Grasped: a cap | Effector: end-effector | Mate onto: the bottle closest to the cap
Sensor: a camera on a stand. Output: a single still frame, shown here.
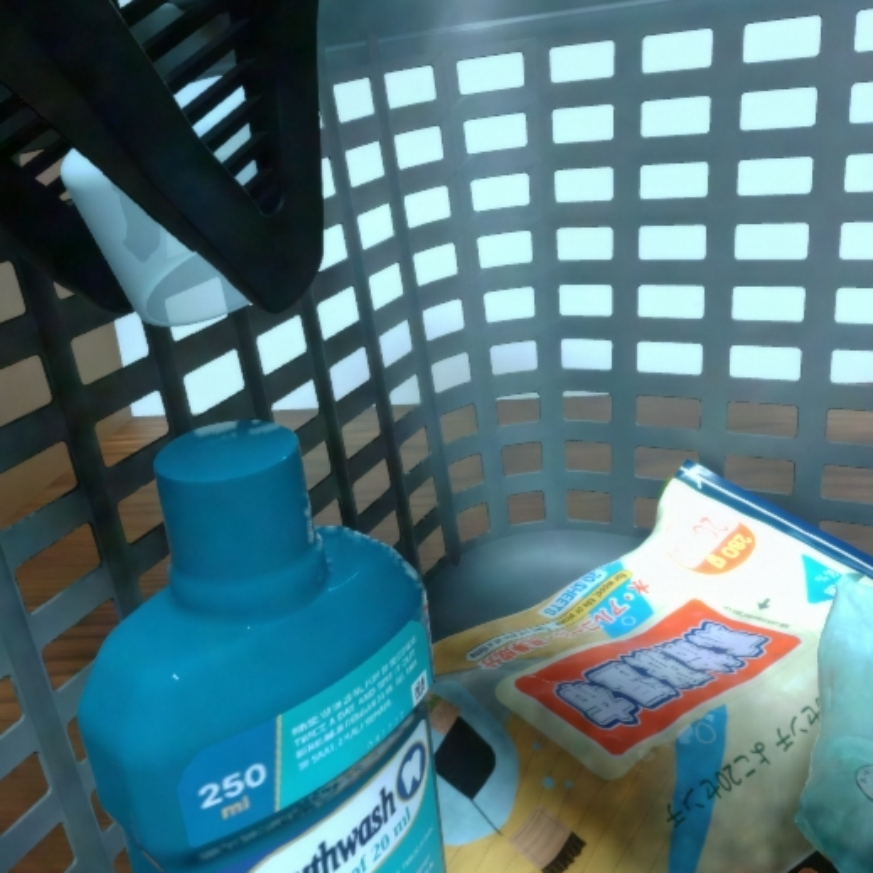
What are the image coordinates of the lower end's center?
x=227, y=272
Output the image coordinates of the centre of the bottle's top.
x=225, y=445
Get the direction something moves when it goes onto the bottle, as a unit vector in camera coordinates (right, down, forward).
[0.13, 0.92, 0.37]
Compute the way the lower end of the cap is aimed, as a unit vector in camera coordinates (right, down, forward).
[0.36, 0.77, 0.53]
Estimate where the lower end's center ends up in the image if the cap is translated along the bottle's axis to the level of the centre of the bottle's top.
x=255, y=436
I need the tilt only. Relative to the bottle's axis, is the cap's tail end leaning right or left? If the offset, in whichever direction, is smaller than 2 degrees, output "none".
Left
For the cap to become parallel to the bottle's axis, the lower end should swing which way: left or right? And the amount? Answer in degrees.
Left, 15 degrees
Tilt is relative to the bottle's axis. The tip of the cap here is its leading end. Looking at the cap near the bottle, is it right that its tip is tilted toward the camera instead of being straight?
No
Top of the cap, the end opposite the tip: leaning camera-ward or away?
Camera-ward
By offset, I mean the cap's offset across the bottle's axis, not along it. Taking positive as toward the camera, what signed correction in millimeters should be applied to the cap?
+1.8 mm
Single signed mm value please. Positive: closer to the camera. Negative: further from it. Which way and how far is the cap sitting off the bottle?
-1.8
